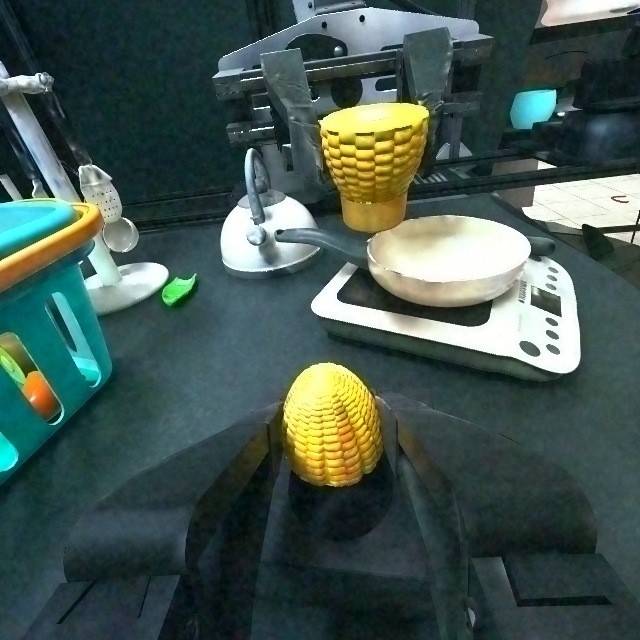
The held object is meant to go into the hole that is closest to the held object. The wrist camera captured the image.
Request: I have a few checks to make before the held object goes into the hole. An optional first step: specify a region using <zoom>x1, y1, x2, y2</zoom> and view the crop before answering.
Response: <zoom>170, 310, 430, 570</zoom>
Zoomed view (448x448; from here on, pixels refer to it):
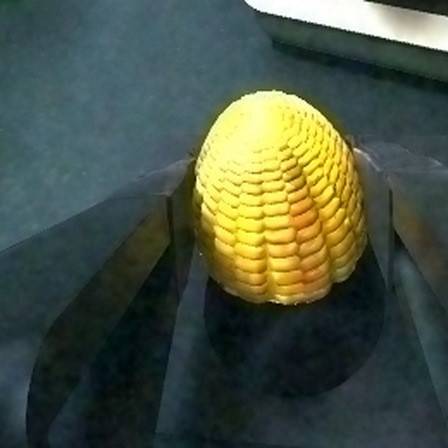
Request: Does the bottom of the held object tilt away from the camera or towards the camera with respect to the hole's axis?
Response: Away
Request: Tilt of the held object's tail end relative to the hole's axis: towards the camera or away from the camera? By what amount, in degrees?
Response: 2 degrees towards
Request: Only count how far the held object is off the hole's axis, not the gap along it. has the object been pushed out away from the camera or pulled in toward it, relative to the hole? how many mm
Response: pushed out away from the camera, 8.9 mm
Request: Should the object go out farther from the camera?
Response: No
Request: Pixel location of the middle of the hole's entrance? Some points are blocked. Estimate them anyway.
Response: (292, 295)
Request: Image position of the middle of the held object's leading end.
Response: (281, 222)
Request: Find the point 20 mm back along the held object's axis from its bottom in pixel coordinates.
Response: (272, 168)
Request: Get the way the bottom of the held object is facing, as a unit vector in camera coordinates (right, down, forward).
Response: [0.12, 0.79, 0.61]
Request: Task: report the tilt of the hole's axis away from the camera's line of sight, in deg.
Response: 28
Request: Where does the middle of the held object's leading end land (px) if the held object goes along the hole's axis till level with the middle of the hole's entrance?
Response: (287, 260)
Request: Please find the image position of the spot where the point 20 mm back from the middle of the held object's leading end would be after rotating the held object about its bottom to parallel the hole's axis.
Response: (272, 166)
